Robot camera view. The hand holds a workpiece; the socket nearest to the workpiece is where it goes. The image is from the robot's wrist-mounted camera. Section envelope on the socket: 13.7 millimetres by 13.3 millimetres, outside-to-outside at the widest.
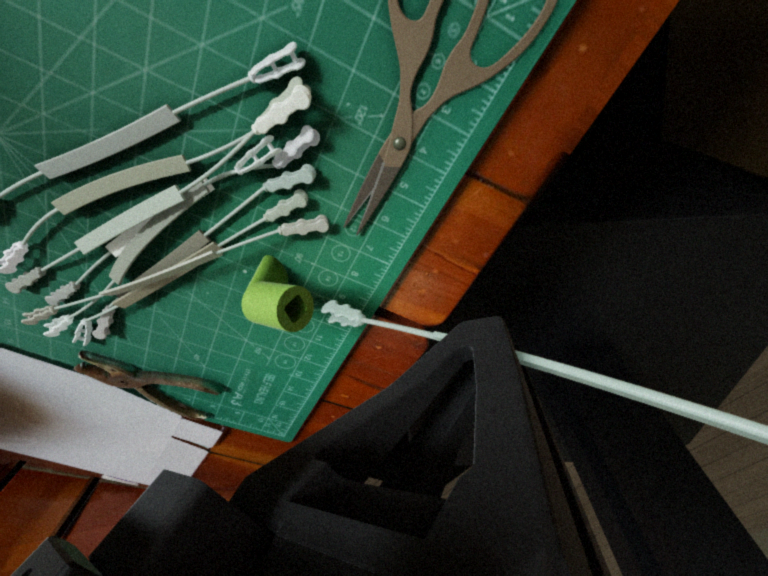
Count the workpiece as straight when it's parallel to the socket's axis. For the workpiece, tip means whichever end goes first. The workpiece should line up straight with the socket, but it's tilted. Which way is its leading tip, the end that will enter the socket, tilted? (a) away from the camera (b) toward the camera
a
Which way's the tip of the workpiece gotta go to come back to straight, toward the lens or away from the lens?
Toward
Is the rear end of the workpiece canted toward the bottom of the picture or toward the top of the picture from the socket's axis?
Down
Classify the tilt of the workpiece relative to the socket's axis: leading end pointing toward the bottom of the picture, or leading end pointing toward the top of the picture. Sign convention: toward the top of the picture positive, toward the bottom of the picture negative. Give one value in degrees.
5
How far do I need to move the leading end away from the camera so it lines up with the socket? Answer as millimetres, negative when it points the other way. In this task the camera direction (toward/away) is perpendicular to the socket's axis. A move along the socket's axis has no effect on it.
-0.3
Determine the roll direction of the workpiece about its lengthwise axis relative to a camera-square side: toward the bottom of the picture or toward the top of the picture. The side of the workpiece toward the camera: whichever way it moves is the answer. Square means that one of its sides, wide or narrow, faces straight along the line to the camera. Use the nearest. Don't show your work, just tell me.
Up
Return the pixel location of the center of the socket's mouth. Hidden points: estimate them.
(296, 309)
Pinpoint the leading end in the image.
(328, 310)
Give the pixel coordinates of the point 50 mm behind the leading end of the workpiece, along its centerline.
(386, 329)
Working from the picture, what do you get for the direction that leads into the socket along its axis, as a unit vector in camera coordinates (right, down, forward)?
[-0.79, -0.09, 0.61]
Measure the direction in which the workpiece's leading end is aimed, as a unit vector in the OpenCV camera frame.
[-0.65, -0.13, 0.75]
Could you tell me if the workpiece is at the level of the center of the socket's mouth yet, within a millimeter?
No
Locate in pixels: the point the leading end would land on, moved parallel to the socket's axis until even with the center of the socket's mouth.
(297, 305)
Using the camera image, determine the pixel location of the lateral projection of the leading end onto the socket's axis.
(327, 314)
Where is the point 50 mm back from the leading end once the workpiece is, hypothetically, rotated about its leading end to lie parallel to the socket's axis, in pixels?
(401, 323)
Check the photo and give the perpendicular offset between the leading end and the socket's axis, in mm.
2.5 mm
